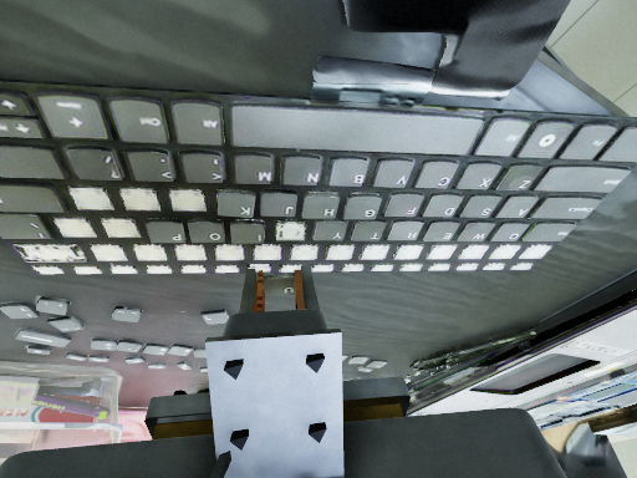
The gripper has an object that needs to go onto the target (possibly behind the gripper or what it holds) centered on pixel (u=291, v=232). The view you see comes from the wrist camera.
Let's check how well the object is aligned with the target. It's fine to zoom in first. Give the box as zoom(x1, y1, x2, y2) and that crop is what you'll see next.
zoom(200, 200, 330, 330)
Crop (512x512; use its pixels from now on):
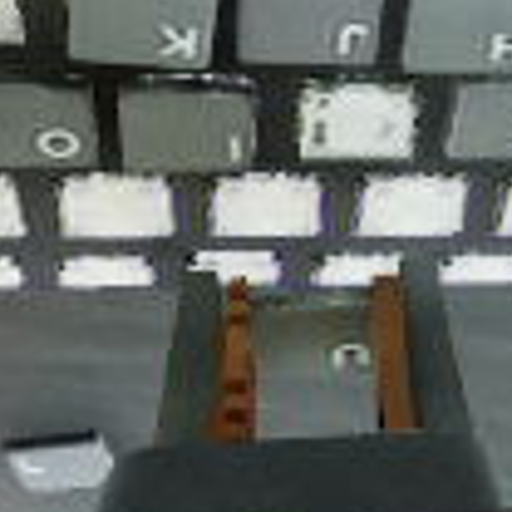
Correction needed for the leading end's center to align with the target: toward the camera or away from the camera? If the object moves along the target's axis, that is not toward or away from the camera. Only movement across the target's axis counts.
toward
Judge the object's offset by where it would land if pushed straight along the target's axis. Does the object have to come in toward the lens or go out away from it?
in
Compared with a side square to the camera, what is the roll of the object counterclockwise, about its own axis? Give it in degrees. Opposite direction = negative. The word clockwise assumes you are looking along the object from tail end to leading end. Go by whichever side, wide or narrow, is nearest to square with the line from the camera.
0
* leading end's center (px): (312, 327)
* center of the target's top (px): (360, 126)
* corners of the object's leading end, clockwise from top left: (239, 295), (381, 288), (379, 358), (247, 365)
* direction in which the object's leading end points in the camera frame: [-0.09, -0.80, 0.60]
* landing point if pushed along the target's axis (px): (306, 153)
